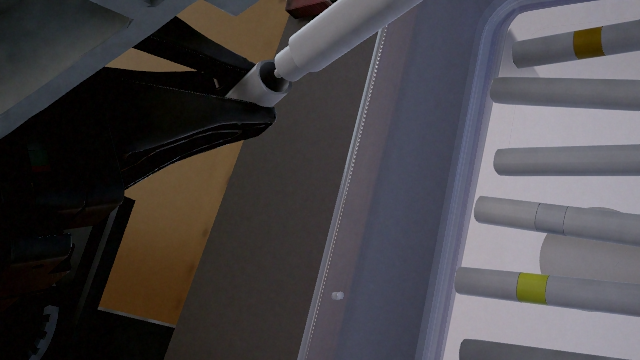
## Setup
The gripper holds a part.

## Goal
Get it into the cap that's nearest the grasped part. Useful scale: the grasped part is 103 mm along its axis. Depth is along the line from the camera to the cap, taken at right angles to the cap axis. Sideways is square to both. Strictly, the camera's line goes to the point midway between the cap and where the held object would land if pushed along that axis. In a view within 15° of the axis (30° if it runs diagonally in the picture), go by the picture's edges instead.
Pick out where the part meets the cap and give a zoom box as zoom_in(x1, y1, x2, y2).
zoom_in(240, 0, 370, 130)
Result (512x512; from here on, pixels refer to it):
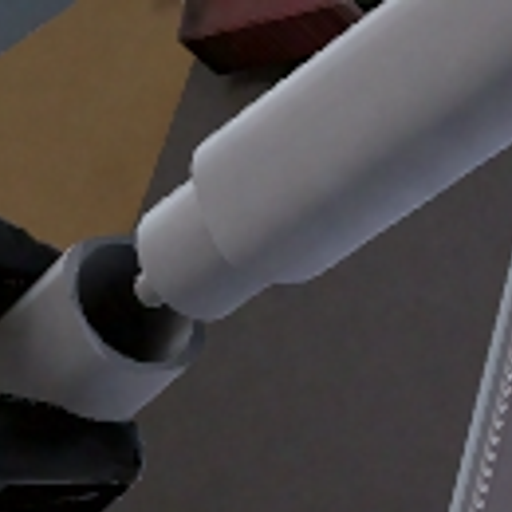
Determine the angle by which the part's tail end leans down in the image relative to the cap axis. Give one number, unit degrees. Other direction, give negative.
5
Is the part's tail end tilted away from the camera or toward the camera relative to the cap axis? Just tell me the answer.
Away
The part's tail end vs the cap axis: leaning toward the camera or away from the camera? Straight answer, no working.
Away
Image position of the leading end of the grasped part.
(142, 295)
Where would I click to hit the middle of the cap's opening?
(135, 302)
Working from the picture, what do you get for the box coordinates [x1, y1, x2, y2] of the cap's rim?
[76, 243, 192, 363]
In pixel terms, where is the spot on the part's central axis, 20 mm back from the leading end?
(295, 185)
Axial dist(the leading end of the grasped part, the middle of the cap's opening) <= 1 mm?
Yes
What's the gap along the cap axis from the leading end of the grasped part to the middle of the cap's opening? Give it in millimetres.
0.8 mm
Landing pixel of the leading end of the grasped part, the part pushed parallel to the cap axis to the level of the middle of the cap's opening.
(137, 300)
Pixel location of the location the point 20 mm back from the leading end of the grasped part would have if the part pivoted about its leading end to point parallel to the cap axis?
(273, 173)
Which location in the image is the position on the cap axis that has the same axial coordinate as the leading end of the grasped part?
(140, 298)
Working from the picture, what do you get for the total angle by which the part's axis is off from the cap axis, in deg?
6
